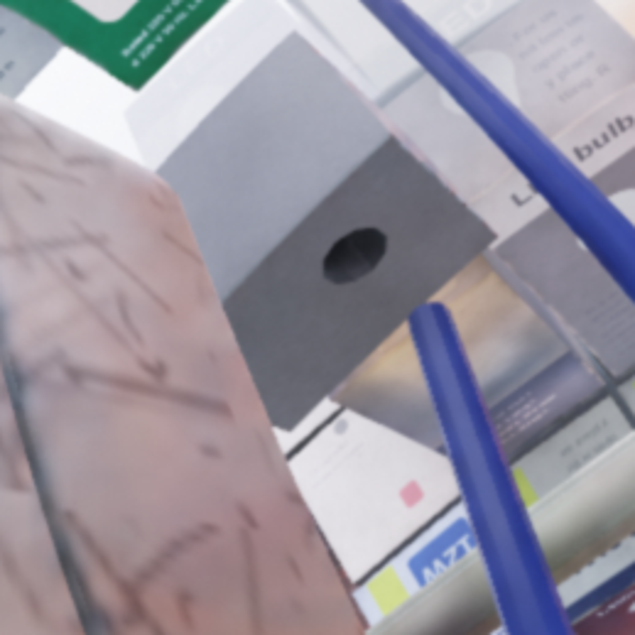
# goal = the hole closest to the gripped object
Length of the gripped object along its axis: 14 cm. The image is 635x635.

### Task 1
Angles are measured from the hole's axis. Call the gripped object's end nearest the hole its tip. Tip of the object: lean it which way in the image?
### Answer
Left
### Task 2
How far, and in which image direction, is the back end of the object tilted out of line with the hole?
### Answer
13° to the left
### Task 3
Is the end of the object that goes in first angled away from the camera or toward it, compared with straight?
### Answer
away
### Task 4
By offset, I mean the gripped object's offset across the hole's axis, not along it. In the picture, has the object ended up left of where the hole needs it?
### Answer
No
